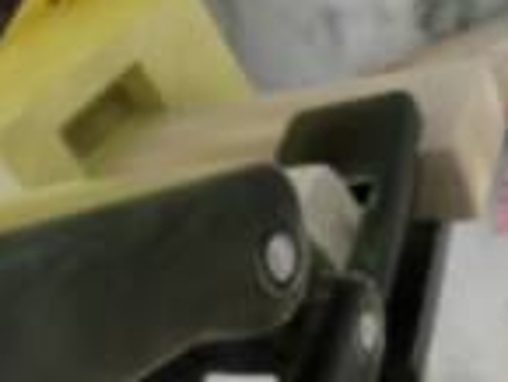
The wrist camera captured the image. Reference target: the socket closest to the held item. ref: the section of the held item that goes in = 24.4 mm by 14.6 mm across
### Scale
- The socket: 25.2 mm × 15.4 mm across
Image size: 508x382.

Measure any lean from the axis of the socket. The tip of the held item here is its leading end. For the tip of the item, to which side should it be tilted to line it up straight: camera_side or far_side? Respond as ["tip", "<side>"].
["tip", "far_side"]

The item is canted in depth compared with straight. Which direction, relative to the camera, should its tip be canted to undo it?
Away from the camera

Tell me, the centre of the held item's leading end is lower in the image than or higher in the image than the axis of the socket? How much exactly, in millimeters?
lower, 9.3 mm

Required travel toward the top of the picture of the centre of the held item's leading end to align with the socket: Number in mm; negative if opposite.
9.3

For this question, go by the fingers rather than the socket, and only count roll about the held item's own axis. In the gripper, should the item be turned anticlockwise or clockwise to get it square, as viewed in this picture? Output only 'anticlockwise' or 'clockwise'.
anticlockwise

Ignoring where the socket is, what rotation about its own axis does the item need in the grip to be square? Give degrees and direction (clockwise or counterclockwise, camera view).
4° counterclockwise

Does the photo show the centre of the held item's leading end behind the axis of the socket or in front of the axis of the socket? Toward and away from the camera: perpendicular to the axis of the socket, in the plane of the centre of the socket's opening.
behind

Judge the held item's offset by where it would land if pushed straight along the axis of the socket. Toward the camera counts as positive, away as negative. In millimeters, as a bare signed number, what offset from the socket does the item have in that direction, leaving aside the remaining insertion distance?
-6.3

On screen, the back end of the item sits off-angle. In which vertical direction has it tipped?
Up

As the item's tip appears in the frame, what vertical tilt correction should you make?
Tip tilted up

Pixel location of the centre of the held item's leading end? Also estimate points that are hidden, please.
[143, 170]

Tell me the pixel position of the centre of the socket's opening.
[115, 121]

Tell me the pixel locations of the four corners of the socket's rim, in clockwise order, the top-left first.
[54, 130], [137, 59], [171, 113], [93, 185]

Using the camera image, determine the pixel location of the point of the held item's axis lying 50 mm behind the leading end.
[345, 150]

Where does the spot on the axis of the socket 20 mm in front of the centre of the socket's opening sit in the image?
[166, 128]

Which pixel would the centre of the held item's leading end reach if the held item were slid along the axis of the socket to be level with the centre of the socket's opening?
[131, 167]

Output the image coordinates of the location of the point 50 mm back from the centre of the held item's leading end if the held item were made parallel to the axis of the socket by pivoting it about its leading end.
[309, 208]
